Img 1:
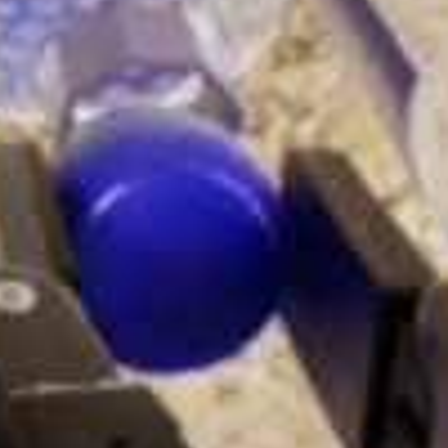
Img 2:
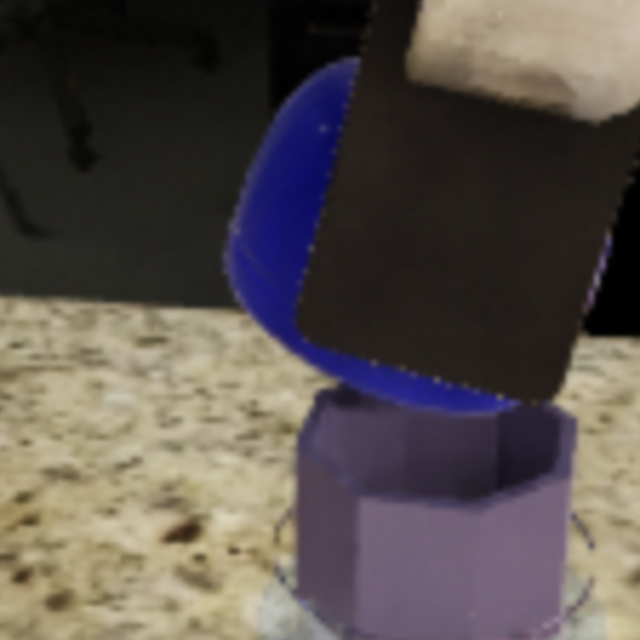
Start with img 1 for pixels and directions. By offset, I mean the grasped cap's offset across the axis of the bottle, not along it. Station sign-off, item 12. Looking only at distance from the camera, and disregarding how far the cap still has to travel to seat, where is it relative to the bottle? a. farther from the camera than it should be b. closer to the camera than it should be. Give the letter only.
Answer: a
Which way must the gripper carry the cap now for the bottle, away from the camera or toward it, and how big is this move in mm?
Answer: Toward the camera, 4.5 mm.
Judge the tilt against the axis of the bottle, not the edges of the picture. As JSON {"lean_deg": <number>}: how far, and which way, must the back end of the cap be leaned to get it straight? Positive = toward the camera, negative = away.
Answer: {"lean_deg": -20}
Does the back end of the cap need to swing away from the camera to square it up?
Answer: Yes
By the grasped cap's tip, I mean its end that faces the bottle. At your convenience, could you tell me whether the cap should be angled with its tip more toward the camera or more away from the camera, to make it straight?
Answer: Toward
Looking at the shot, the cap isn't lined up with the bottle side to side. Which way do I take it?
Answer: Right
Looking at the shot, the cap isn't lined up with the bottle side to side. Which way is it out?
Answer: Left
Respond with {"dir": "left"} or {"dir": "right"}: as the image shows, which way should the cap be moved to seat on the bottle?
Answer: {"dir": "right"}
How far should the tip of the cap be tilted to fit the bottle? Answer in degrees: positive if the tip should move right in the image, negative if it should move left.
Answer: +5°
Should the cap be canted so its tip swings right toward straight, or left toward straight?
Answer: Right
